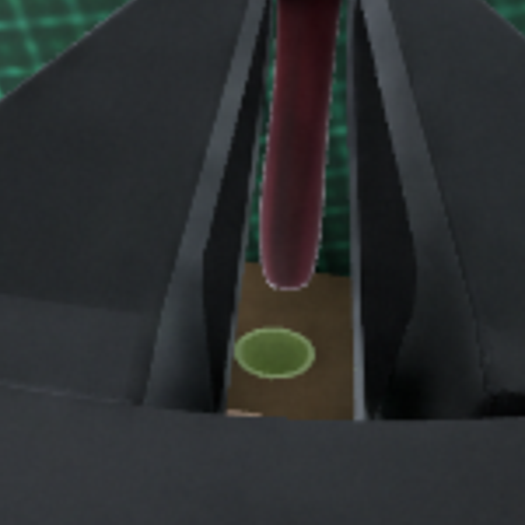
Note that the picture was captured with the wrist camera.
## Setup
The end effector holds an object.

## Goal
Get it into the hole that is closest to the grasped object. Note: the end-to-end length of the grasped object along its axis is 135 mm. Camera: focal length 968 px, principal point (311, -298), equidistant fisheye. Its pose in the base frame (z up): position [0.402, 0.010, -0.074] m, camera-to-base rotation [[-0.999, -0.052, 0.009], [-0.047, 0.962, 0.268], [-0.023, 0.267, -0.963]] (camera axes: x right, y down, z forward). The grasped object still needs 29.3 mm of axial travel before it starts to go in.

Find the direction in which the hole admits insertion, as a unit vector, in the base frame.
[0.00, 1.00, 0.00]
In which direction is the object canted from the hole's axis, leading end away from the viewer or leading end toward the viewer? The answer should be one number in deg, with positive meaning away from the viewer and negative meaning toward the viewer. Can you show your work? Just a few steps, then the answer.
Leading end at (286, 282)
50 mm back along its center line: (306, 31)
If it were straight, that would be at (300, 32)
The difference has a component of 0.9 px away from the viewer
At about 4.42 px/mm, that's 0.9 / 4.42 = 0.2 mm
Its tail end leans asin(0.2 / 50) = 0° that way
=> 0
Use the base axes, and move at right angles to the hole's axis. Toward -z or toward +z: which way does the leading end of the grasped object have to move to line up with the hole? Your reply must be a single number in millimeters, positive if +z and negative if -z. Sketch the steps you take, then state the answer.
Move to the right ≈ -1.5 mm, along [-1.00, 0.00, -0.01]
Move away from the viewer ≈ 6.9 mm, along [0.01, 0.00, -1.00]
z: -1.5 × -0.01 + 6.9 × -1.0 = -6.9 mm
=> -6.9
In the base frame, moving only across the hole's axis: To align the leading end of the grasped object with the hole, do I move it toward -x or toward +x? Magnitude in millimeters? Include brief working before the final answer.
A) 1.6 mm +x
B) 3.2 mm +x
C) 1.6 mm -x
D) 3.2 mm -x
Move to the right ≈ -1.5 mm, along [-1.00, 0.00, -0.01]
Move away from the viewer ≈ 6.9 mm, along [0.01, 0.00, -1.00]
x: -1.5 × -1.0 + 6.9 × 0.01 = 1.6 mm
=> A
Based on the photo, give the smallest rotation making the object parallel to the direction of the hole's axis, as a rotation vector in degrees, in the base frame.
[0, 0, 1]
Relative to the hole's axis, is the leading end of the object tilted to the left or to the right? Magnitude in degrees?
left, 1°
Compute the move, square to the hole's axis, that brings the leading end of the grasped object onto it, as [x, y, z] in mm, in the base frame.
[1.6, 0.0, -6.9]
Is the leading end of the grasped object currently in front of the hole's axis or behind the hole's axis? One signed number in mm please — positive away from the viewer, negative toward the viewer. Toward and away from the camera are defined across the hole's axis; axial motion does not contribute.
-6.9
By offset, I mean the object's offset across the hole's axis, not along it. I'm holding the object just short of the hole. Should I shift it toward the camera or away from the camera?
I should shift it away from the camera.
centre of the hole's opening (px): (274, 352)
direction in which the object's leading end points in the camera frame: [-0.06, 0.96, 0.26]
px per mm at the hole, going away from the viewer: 4.2
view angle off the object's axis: 40°
